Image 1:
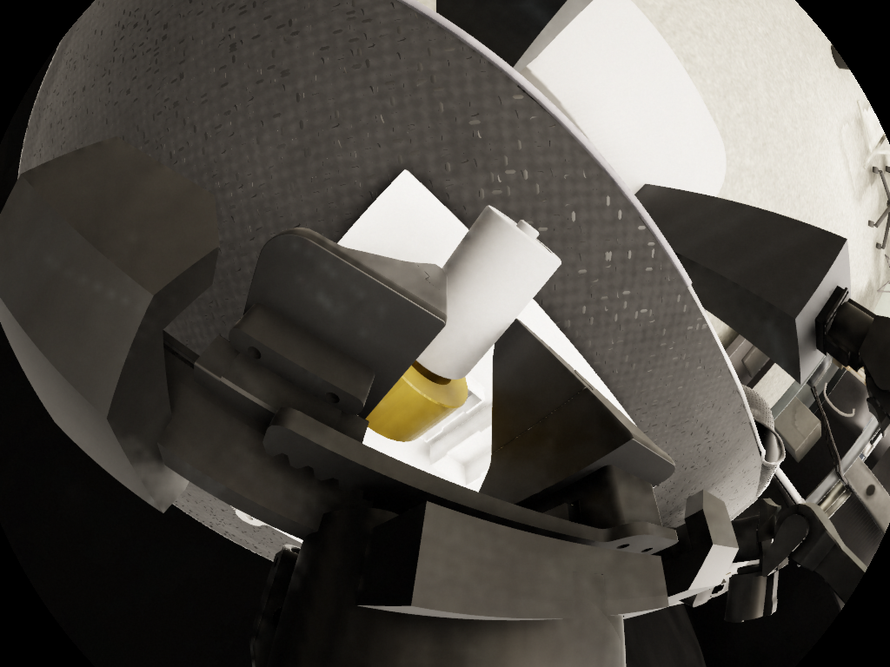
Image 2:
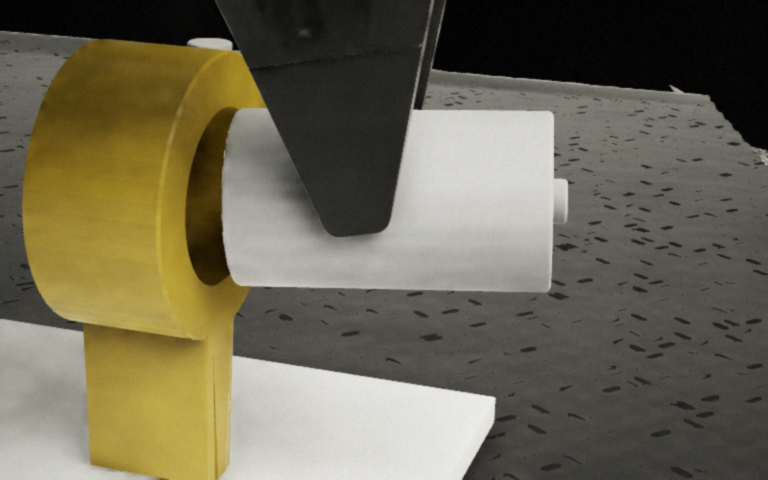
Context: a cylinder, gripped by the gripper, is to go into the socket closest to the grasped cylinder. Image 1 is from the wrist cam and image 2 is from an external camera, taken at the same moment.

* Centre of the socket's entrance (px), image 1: (423,350)
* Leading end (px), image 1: (434,350)
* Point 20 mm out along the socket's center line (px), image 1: (458,319)
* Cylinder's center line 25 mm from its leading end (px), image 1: (470,303)
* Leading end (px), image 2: (236,197)
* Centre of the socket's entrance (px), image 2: (222,196)
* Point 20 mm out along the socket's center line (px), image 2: (322,209)
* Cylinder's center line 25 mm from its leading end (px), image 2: (369,199)
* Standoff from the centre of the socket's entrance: 4 mm
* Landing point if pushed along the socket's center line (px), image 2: (217,194)
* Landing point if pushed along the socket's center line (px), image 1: (427,356)

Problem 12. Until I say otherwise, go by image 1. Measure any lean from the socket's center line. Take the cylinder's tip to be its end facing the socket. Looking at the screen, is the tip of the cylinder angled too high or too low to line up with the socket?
Too low

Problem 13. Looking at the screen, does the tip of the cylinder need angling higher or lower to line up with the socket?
Higher

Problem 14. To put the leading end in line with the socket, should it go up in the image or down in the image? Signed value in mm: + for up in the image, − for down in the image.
3

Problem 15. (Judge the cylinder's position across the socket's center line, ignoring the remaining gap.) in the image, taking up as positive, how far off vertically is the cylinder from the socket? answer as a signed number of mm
-3 mm

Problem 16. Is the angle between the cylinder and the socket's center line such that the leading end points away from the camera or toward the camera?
Away

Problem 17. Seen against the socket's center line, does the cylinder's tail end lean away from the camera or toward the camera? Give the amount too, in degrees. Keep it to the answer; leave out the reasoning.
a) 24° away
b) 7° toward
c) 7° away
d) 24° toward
b
